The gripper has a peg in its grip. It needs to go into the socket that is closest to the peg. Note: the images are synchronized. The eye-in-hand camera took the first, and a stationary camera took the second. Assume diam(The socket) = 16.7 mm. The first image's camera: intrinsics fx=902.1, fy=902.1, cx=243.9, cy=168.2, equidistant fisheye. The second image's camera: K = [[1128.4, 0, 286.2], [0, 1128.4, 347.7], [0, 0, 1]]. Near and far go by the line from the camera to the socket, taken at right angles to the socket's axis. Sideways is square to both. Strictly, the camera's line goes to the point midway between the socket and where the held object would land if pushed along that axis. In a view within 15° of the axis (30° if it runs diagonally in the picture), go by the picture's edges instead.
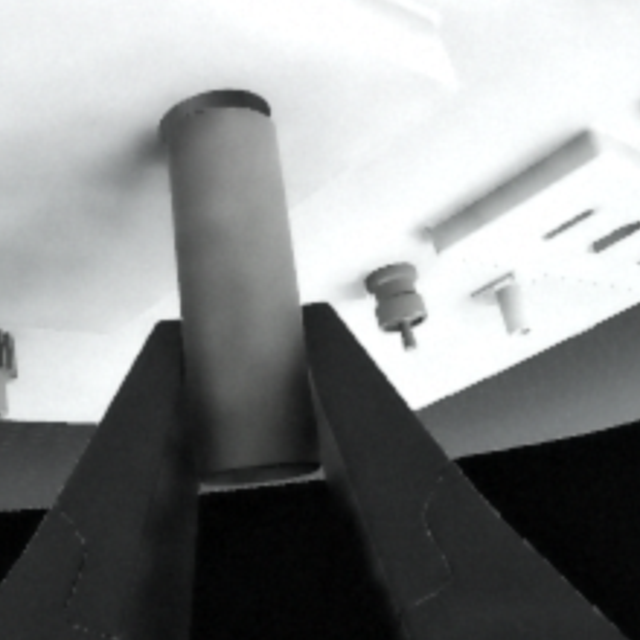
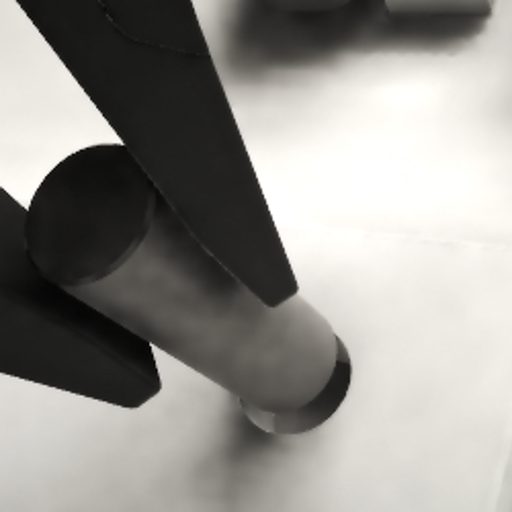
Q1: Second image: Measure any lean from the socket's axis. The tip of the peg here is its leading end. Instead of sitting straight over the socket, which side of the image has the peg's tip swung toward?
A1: Right
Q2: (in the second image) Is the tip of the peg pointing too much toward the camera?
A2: No
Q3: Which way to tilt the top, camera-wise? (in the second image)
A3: Away from the camera.
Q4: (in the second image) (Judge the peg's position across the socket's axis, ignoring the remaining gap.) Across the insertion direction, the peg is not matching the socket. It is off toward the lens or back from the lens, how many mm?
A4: Back from the lens, 1.5 mm.
